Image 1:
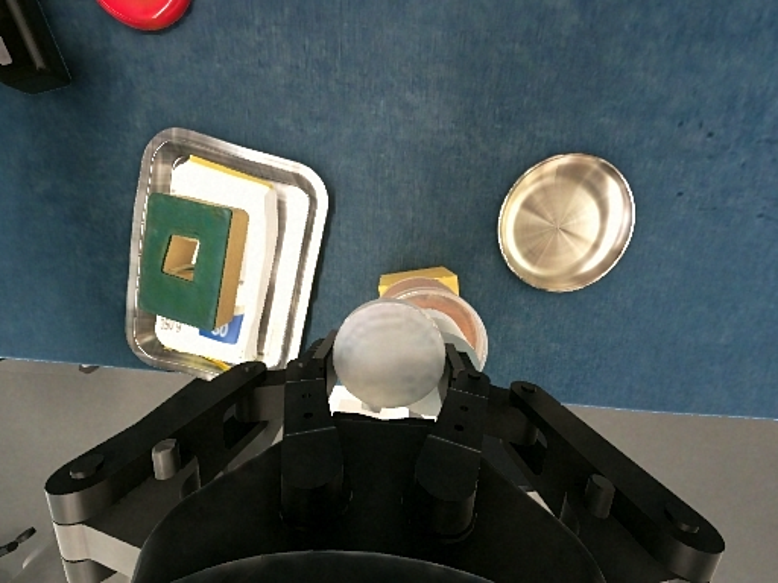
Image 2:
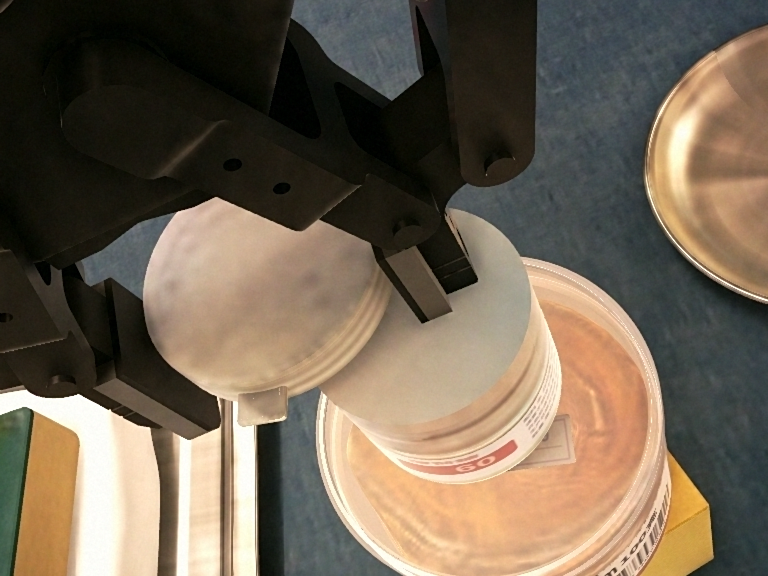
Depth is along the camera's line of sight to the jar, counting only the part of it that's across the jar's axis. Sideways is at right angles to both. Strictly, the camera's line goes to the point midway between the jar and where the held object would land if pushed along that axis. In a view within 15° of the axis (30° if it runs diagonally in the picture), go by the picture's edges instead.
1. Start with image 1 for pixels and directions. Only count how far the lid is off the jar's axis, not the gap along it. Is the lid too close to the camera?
Yes.
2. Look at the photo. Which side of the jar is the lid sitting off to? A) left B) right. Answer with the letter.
A
